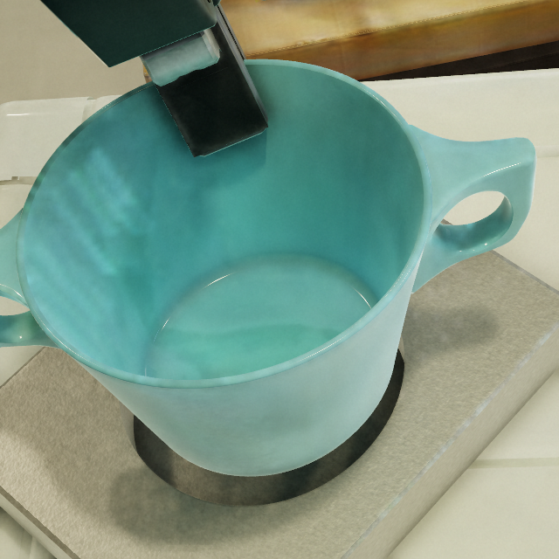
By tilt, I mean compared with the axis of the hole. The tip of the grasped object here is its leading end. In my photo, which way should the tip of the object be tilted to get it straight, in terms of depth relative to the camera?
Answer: Away from the camera

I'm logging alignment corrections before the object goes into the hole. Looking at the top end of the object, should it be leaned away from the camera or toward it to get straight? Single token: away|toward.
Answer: toward

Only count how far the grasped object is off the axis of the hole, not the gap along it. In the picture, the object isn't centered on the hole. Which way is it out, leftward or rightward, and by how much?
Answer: Rightward, 2.5 mm

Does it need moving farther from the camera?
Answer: Yes.
